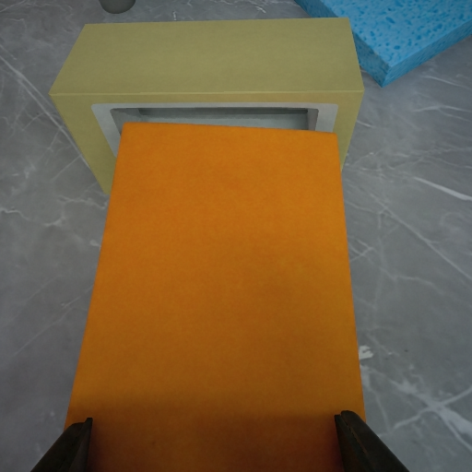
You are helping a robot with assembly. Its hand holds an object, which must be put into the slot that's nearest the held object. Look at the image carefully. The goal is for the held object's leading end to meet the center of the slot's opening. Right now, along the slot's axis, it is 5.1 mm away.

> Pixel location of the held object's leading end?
(230, 143)

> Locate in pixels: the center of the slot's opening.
(214, 132)

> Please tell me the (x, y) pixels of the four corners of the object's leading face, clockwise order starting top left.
(124, 117), (337, 129), (321, 165), (137, 156)

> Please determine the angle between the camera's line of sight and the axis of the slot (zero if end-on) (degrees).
42°

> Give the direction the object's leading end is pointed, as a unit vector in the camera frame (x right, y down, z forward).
[0.03, -0.91, 0.41]

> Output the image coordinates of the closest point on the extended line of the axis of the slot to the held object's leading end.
(213, 142)

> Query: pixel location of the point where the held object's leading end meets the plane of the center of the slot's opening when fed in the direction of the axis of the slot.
(231, 133)

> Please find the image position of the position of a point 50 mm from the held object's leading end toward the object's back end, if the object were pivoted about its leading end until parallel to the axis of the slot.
(219, 270)

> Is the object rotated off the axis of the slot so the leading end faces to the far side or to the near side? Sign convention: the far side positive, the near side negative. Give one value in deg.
-8

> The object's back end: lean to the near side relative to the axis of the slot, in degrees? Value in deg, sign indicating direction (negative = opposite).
-8

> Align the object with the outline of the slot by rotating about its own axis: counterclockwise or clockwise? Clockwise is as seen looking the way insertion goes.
Counterclockwise

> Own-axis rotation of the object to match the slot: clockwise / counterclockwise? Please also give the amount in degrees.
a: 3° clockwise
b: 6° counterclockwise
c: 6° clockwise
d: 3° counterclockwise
b
